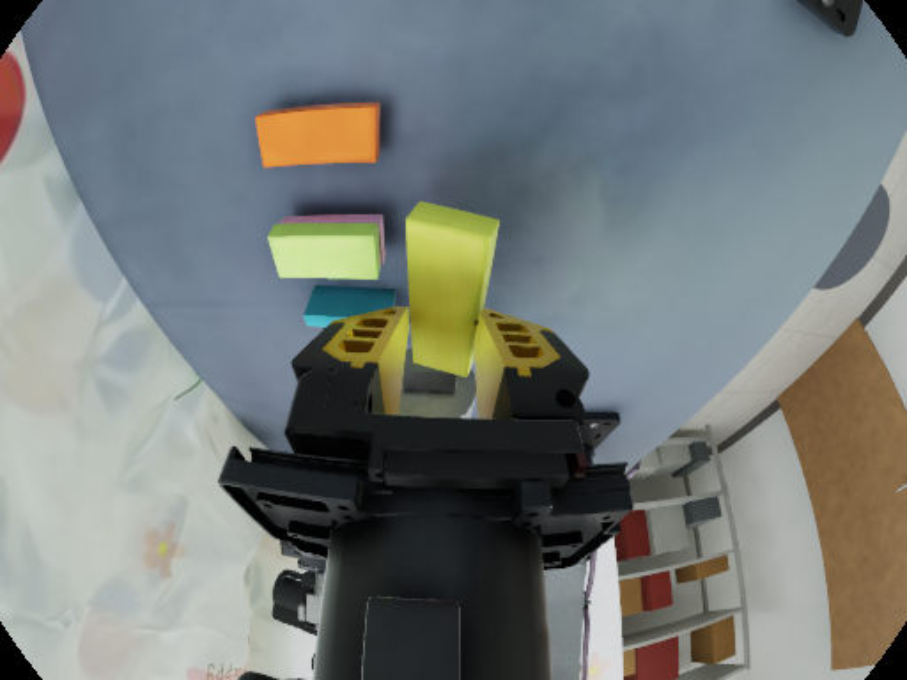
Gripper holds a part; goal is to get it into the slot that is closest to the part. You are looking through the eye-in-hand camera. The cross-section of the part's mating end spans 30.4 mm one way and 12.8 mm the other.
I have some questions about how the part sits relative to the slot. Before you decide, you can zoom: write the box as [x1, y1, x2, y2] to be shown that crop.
[300, 130, 610, 440]
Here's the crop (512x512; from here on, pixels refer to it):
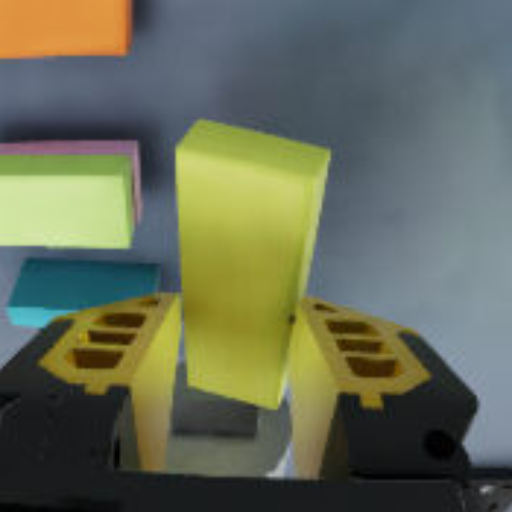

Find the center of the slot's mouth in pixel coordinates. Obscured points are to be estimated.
(212, 419)

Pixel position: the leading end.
(238, 384)

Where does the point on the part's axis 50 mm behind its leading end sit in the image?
(244, 283)

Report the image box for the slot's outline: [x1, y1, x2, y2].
[163, 398, 260, 438]

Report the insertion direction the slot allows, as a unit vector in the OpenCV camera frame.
[-0.07, 0.63, 0.78]

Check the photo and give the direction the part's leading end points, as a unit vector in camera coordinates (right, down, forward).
[-0.06, 0.57, 0.82]

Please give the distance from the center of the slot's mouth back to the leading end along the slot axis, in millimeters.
22 mm

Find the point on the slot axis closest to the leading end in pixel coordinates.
(213, 384)

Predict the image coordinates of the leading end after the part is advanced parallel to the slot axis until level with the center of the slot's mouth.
(235, 420)

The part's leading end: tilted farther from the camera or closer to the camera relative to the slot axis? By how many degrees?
Farther, 4°

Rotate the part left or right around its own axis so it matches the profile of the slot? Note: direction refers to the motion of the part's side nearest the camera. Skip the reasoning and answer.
Right

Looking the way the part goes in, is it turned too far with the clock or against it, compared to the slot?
With it

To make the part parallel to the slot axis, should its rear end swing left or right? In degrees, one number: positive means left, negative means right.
-1

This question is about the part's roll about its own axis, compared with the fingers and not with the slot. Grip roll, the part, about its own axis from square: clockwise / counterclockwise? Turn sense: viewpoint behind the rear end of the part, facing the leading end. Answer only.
Clockwise

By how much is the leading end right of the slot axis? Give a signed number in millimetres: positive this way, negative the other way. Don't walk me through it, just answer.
8

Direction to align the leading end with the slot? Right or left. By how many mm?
Left, 8 mm
